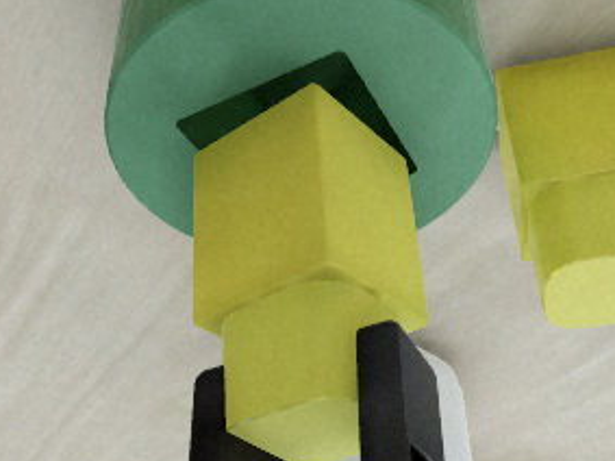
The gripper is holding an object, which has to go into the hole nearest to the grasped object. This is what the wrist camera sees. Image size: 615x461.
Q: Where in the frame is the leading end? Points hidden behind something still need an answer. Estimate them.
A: [301, 157]
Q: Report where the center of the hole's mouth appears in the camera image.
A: [300, 148]
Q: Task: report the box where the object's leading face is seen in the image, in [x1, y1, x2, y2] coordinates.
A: [191, 80, 408, 219]
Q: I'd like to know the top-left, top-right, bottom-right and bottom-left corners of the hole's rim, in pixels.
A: [172, 122], [342, 48], [419, 171], [267, 225]
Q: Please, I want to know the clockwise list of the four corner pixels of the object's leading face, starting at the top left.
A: [191, 155], [314, 80], [408, 159], [290, 219]
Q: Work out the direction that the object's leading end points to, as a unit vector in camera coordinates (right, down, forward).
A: [-0.05, -0.88, 0.48]
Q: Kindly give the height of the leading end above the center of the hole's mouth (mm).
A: 2.0 mm
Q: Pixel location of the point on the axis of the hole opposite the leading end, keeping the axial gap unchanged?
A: [300, 155]
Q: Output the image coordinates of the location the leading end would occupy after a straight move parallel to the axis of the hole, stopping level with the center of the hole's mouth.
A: [301, 150]
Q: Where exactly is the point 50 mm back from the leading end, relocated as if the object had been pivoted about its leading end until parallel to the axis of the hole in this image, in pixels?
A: [306, 377]
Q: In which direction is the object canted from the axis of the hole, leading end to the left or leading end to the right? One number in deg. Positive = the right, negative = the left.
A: -2
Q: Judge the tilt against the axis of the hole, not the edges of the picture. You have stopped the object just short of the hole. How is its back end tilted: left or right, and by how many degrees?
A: Right, 2°
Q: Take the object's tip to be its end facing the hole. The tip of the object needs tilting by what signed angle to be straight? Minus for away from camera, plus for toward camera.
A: -5°
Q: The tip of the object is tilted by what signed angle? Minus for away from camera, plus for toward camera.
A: +5°
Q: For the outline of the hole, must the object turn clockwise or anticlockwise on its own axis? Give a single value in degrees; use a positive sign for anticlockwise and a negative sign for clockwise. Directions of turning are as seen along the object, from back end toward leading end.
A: -11
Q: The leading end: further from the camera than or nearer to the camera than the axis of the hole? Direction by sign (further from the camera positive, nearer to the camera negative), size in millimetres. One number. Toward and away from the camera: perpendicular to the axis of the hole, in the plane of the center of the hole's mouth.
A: 0.7
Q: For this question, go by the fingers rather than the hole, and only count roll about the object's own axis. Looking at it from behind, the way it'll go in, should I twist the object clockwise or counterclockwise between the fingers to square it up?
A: clockwise
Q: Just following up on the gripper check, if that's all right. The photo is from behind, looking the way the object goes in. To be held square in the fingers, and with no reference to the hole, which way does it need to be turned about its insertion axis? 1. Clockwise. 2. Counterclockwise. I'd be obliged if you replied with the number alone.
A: 1
